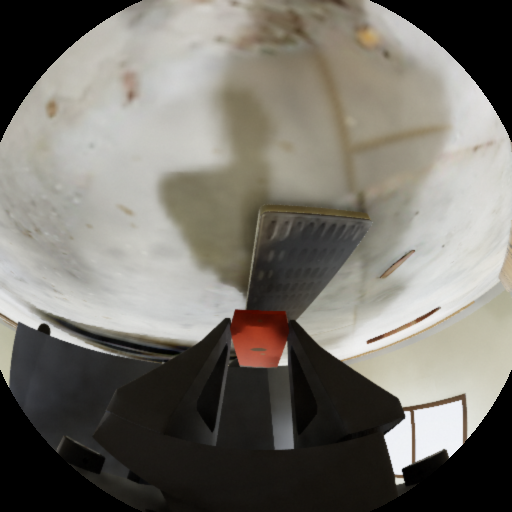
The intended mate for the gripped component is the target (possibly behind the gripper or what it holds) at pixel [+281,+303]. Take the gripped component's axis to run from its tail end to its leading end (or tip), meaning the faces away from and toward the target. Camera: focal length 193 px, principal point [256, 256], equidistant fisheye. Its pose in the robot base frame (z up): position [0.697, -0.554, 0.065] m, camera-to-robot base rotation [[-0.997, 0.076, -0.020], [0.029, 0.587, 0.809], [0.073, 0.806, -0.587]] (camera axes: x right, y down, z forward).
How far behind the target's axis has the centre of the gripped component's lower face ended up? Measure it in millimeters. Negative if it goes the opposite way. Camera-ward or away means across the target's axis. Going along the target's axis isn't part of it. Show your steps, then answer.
Leading end at [259, 348], target at [281, 303]
Gap along the axis ≈ 29.3 mm
Pushed straight on, it lands at [256, 310]
Its miss has a component of 3.8 px away from the viewer
Scale that way ≈ 0.47 px/mm
Offset = 3.8 / 0.47 = 8.1 mm
=> 8.1
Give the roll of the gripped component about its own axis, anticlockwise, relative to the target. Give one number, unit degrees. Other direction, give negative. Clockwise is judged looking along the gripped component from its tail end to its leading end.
6
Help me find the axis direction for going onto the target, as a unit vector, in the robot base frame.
[0.00, 0.00, -1.00]
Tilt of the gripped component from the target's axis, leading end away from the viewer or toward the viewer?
Away
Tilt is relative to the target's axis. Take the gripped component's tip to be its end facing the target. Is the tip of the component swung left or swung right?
It's swung right.
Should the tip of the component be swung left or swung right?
It should be swung left.
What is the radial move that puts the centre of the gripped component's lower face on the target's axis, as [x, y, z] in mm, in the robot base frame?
[-18.8, -9.5, 0.0]
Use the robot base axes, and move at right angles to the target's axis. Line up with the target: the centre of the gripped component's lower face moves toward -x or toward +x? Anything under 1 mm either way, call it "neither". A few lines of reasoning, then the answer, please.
Move to the right ≈ 19.4 mm, along [-1.00, -0.07, 0.00]
Move away from the viewer ≈ -8.2 mm, along [-0.07, 1.00, 0.00]
x: 19.4 × -1.0 + -8.2 × -0.07 = -18.8 mm
=> -x
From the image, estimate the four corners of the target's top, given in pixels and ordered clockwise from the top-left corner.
[260, 211], [375, 220], [287, 329], [242, 332]
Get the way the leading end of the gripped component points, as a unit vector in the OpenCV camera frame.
[0.05, -0.67, 0.74]
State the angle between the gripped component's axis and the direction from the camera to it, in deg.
69°
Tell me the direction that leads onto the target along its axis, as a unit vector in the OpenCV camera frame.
[-0.07, -0.81, 0.59]
